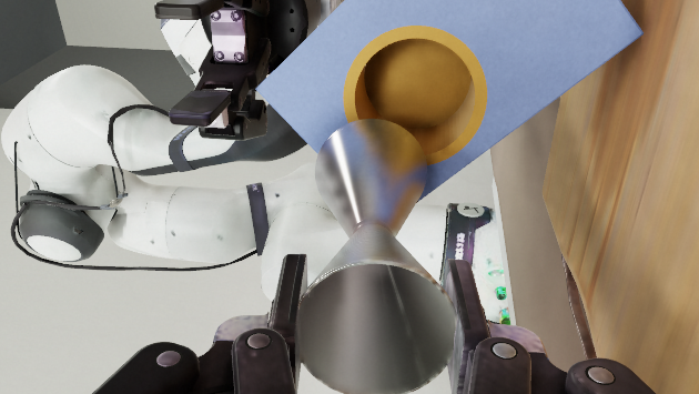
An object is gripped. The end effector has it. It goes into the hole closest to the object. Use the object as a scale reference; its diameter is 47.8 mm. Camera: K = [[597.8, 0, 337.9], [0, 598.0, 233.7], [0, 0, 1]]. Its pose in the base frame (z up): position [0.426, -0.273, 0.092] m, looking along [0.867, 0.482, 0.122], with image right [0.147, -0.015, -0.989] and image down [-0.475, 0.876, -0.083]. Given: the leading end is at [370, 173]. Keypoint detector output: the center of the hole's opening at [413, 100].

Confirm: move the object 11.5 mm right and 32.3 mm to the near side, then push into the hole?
Not yet. Tilt the object's rear end 6° left and 3° to the far side, pivoting on its leading end. Then make that move, and guide it straight in.

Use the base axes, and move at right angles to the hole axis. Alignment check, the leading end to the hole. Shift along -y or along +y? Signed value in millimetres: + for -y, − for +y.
30.5

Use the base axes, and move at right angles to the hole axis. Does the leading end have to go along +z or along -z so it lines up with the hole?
-z

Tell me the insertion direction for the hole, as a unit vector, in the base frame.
[1.00, 0.00, 0.00]

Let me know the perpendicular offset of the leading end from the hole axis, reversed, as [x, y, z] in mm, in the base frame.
[0.0, -30.5, -15.8]

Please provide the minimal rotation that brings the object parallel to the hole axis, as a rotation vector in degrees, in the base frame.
[0, 6, -3]
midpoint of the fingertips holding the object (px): [375, 281]
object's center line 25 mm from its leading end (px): [371, 195]
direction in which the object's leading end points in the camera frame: [0.04, -0.44, 0.90]
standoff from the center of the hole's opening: 7.5 mm
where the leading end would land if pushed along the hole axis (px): [372, 166]
